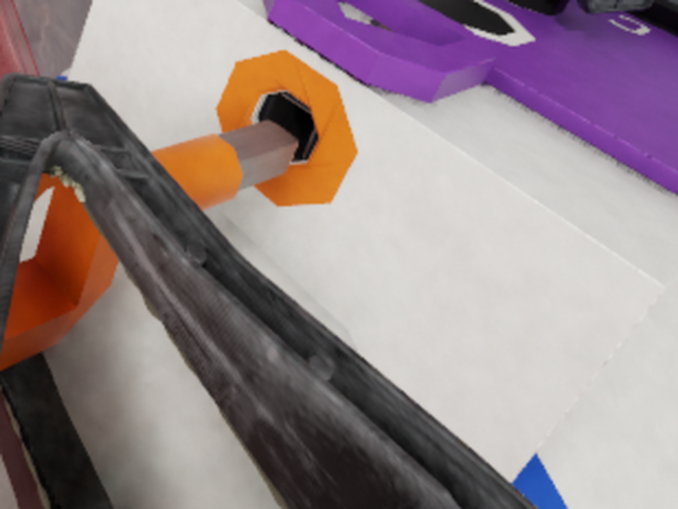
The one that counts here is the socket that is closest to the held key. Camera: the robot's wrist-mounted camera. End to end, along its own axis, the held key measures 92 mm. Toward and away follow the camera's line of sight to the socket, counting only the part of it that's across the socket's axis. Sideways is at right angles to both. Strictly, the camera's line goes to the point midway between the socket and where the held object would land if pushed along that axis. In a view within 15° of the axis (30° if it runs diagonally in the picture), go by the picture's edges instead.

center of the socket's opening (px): (281, 128)
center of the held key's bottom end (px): (284, 143)
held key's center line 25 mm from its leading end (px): (205, 170)
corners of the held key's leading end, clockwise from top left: (276, 120), (303, 139), (292, 166), (266, 147)
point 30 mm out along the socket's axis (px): (189, 159)
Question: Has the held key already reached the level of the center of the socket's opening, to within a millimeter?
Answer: no
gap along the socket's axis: 4 mm
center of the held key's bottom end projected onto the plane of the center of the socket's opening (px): (296, 139)
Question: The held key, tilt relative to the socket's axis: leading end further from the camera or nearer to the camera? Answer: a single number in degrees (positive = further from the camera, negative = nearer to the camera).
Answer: -1
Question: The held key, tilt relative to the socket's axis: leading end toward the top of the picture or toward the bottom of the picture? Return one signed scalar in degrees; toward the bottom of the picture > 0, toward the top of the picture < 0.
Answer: 0
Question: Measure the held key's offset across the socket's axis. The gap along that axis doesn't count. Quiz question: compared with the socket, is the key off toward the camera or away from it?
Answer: Toward it
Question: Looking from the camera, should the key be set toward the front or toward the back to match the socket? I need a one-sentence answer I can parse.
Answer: It should be set toward the back.
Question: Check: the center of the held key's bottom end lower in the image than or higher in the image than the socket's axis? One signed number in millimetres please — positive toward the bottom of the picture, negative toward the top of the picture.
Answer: 3
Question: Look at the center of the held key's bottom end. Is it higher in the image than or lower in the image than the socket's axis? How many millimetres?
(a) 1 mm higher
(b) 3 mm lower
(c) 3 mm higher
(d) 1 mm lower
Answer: b
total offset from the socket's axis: 4 mm
